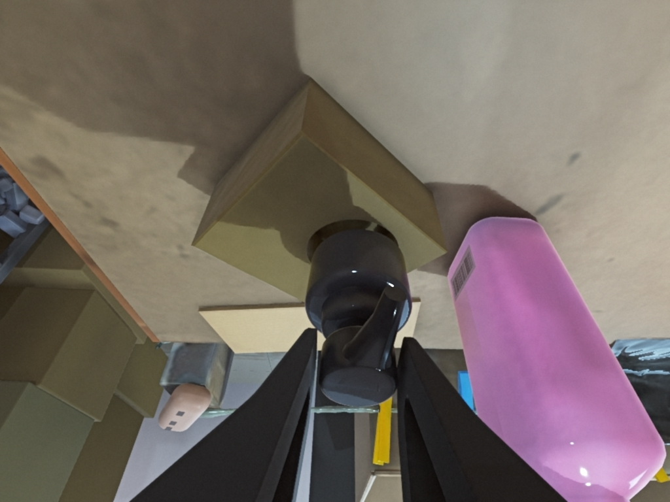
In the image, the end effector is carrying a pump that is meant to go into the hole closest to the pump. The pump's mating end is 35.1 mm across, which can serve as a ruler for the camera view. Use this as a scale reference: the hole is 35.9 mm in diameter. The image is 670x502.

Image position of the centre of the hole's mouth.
x=352, y=252
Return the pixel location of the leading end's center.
x=357, y=268
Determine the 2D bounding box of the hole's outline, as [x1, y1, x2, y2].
[306, 219, 398, 279]
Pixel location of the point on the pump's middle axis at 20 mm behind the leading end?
x=357, y=307
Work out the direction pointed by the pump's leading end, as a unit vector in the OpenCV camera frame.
[0.05, -0.60, 0.80]
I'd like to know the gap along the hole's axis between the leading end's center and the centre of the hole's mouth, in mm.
7.8
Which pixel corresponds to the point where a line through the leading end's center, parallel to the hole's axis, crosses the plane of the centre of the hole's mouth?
x=357, y=252
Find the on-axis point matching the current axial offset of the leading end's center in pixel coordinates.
x=352, y=268
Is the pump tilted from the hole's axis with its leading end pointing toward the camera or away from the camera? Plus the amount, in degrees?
12 degrees away
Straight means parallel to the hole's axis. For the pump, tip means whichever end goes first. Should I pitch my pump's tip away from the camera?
No.
